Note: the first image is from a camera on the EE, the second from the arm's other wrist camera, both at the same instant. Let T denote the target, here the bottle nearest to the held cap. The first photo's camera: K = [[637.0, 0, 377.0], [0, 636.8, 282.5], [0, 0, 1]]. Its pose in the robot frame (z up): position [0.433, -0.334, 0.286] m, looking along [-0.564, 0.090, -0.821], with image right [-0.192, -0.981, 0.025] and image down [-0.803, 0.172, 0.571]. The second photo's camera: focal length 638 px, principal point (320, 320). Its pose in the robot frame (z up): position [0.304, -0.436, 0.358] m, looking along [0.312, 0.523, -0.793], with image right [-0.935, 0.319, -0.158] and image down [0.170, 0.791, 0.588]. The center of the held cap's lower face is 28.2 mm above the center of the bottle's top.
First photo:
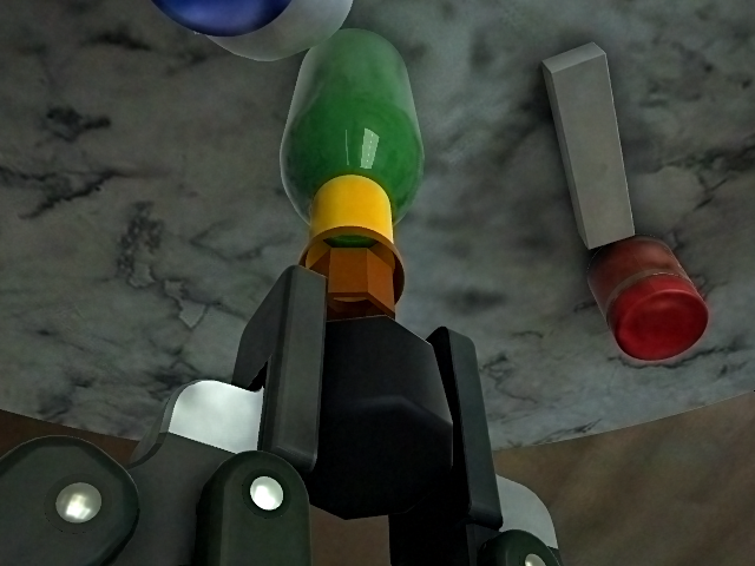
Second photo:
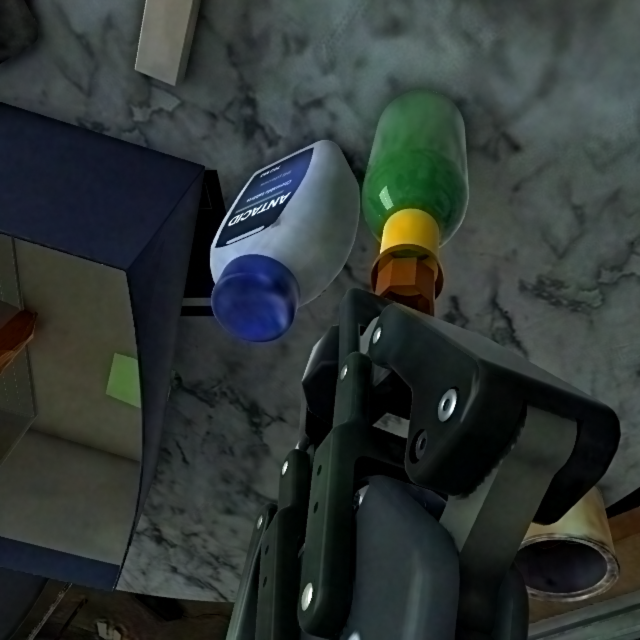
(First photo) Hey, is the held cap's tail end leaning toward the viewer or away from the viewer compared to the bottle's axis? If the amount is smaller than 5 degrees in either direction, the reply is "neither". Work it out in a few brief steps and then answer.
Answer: If it were straight, the held cap would be seen about 43° from end-on
It's seen about 42° from end-on
Its tail end leans 43 - 42 = 1° toward the viewer, so its leading end points away from the viewer
Answer: neither

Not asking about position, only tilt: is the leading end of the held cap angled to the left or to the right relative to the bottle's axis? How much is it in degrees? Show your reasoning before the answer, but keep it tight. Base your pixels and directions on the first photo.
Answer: Leading end at (360, 370)
20 mm back along its center line: (369, 460)
If it were straight, that would be at (360, 462)
The difference has a component of 9.2 px to the right
At about 6.72 px/mm, that's 9.2 / 6.72 = 1.4 mm
Its tail end leans asin(1.4 / 20) = 4° that way, so its leading end points to the left
Answer: 4 degrees left

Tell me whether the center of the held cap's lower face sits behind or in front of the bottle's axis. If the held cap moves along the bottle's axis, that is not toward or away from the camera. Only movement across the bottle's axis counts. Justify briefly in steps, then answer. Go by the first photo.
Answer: The first photo: leading end at (360, 370), bottle at (349, 329)
The second photo: leading end at (356, 355), bottle at (404, 309)
Let g be the gap along the axis, d the offset away from the first photo's camera, and s the offset to the right in the first photo
s ≈ 2.2 mm
In the first photo it looks 7.2 mm out along the axis: 0.63 g + 0.78 d - 0.01 s = 7.2
In the second photo it looks -13.7 mm across the axis (right is positive): 0.99 d - 0.1 s = -13.7
Solving: g = 28.3 mm, d = -13.6 mm
Answer: In front

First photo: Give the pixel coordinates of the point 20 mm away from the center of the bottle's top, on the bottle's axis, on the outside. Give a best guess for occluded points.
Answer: (348, 393)

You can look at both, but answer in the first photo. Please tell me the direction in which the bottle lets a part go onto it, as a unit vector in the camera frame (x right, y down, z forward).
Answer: [-0.02, -0.57, 0.82]

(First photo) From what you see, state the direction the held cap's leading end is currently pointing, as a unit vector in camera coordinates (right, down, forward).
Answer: [-0.09, -0.55, 0.83]

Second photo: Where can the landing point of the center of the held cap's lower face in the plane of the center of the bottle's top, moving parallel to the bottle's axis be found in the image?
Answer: (365, 304)

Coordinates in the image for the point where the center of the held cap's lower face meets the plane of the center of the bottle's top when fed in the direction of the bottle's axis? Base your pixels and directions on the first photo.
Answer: (359, 279)
